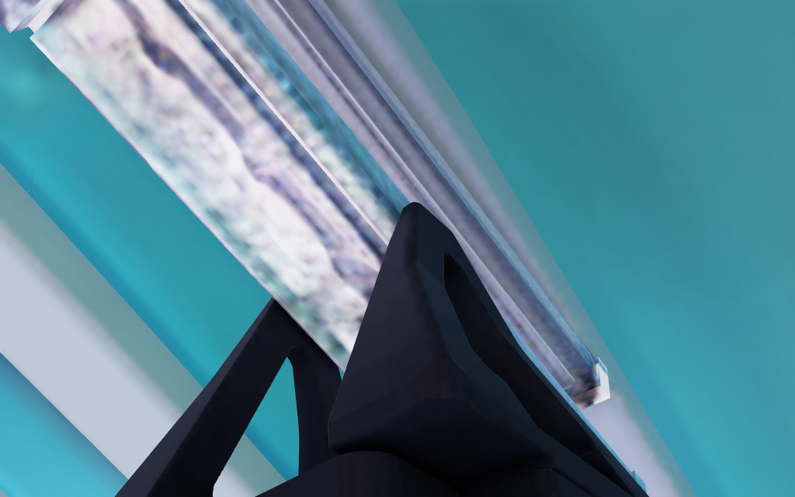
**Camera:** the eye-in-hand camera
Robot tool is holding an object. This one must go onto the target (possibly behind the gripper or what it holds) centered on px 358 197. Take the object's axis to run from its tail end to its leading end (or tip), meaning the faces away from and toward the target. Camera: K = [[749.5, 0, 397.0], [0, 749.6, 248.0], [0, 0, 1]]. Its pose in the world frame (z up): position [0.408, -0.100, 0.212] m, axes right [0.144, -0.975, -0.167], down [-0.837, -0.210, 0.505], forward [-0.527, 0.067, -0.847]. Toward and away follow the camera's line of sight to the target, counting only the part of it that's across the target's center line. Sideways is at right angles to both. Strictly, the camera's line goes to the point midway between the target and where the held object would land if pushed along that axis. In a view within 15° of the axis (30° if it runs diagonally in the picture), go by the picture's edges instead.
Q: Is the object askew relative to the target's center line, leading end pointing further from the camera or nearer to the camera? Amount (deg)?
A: Further, 1.3°
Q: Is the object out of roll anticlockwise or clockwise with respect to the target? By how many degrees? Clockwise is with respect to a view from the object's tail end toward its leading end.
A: Anticlockwise, 1.3°
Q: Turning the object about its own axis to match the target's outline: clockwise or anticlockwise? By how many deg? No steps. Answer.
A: Clockwise, 1.3°
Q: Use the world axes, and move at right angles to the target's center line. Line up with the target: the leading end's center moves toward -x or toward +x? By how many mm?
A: +x, 2 mm
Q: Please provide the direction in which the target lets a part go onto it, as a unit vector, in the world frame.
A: [0.00, 0.00, -1.00]
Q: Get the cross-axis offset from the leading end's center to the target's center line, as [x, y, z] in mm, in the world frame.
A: [2.0, 9.1, 0.0]
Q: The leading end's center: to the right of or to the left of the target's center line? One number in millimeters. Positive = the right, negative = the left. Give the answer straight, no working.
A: 9
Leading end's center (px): [369, 266]
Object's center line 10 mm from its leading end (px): [360, 288]
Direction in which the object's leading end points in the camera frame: [0.17, -0.48, 0.86]
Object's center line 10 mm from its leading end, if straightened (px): [360, 289]
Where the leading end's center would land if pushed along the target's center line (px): [390, 210]
